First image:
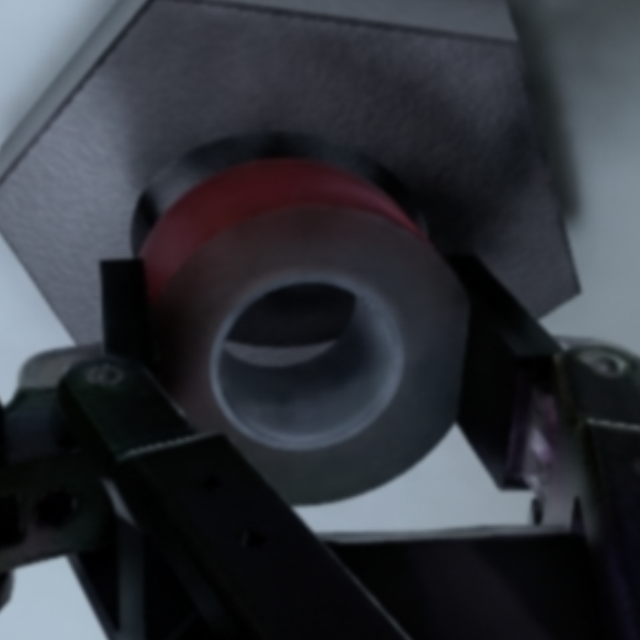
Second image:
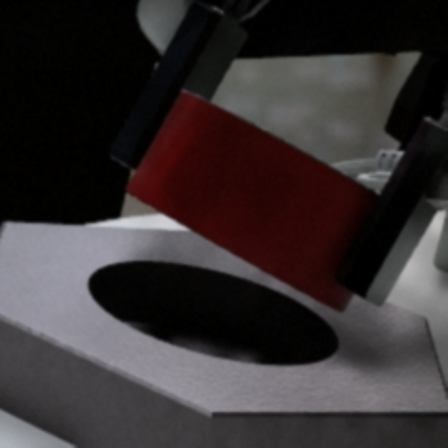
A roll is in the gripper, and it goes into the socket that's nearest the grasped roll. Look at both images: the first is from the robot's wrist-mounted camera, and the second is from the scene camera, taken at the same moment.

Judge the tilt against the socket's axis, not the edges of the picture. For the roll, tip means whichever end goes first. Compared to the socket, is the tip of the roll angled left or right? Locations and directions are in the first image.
Left.
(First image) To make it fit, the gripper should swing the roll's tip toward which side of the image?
Right
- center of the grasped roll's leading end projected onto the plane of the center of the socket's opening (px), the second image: (218, 311)
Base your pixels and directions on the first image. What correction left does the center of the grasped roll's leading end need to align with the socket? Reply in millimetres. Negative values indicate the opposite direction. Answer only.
1
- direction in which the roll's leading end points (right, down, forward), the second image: [-0.49, 0.87, 0.03]
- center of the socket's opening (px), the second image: (213, 310)
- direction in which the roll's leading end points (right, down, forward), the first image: [-0.02, -0.34, 0.94]
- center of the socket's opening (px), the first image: (276, 248)
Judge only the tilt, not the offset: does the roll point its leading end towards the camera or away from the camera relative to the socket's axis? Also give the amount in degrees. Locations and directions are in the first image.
away, 20 deg
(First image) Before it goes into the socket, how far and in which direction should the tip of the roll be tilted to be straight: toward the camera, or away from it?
20° toward the camera
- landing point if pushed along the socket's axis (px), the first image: (280, 246)
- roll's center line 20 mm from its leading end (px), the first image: (302, 349)
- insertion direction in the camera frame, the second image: [-0.19, 0.94, 0.28]
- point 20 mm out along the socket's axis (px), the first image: (274, 327)
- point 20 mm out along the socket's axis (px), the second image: (235, 222)
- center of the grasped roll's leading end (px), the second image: (232, 252)
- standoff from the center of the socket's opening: 13 mm
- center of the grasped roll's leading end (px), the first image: (279, 297)
